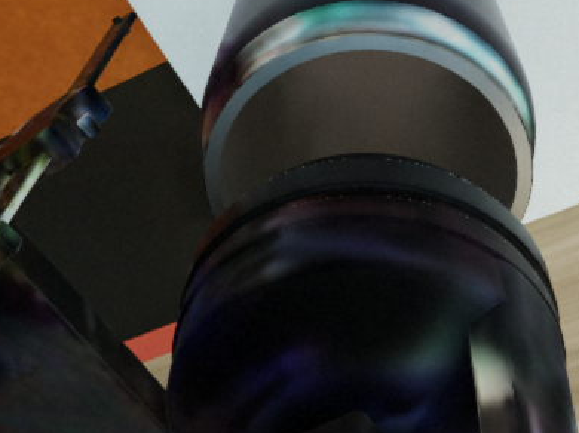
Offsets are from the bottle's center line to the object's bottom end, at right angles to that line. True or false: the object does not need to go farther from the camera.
True
